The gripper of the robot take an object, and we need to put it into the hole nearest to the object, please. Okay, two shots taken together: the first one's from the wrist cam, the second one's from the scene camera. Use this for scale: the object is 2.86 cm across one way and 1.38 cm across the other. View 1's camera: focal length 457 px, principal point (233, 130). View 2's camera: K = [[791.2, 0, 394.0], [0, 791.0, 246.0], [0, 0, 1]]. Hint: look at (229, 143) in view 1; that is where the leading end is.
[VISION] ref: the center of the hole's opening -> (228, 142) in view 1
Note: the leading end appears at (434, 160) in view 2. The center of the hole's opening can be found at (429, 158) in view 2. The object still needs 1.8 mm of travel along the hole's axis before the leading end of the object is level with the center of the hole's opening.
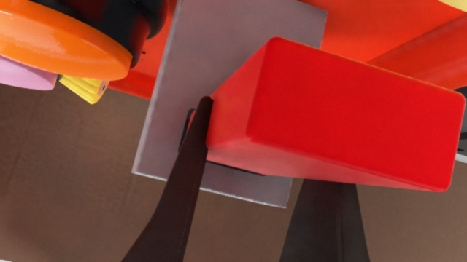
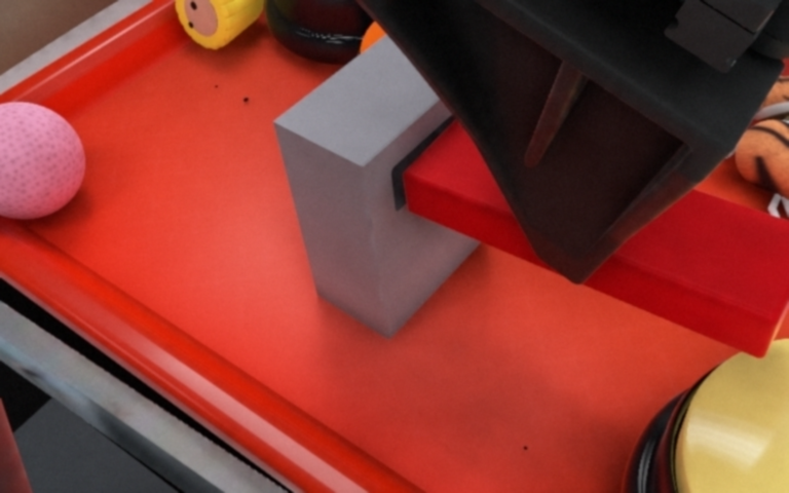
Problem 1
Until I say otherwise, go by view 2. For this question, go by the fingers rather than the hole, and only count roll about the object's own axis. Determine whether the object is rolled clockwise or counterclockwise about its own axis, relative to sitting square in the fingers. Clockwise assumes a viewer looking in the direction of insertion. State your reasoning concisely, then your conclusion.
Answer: Across its leading end, its midline runs from (403, 193) to (463, 129)
Square in the fingers, that would run from (403, 194) to (463, 128)
So it's rolled about 2° clockwise
Answer: clockwise
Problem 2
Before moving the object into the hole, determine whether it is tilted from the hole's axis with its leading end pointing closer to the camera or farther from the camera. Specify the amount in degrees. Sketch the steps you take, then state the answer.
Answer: Leading end at (434, 160)
50 mm back along its center line: (613, 227)
If it were straight, that would be at (606, 241)
The difference has a component of 0.2 px farther from the camera
At about 1.12 px/mm, that's 0.2 / 1.12 = 0.2 mm
Its back end leans asin(0.2 / 50) = 0° that way
Answer: 0°
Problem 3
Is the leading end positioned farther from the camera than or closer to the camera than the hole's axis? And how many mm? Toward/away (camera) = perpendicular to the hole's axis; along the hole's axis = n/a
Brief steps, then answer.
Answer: View 2: leading end at (434, 160), hole at (429, 158)
View 1: leading end at (229, 143), hole at (228, 142)
Let g be the gap along the axis, d the offset away from view 2's camera, and s the offset downward in view 2
s ≈ -0.1 mm
In view 2 it looks 1.4 mm out along the axis: 0.88 g + 0.48 d = 1.4
In view 1 it looks 0.3 mm across the axis (down is positive): -0.98 d - 0.19 s = 0.3
Solving: g = 1.7 mm, d = -0.3 mm
Answer: 0.3 mm closer
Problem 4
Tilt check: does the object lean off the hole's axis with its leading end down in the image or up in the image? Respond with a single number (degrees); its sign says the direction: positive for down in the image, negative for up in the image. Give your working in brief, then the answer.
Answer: Leading end at (434, 160)
50 mm back along its center line: (613, 227)
If it were straight, that would be at (606, 241)
The difference has a component of 15.7 px up in the image
At about 4.35 px/mm, that's 15.7 / 4.35 = 3.6 mm
Its back end leans asin(3.6 / 50) = 4° that way, so its leading end points down in the image
Answer: +4
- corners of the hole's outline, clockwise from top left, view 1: (189, 107), (276, 131), (266, 177), (176, 154)
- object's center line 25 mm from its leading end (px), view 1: (247, 139)
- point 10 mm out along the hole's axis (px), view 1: (236, 140)
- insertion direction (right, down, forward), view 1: [-0.26, 0.09, 0.96]
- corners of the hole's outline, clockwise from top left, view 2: (390, 169), (462, 104), (463, 148), (395, 213)
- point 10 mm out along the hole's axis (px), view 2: (460, 173)
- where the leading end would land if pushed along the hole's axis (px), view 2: (429, 157)
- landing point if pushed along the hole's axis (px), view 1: (228, 143)
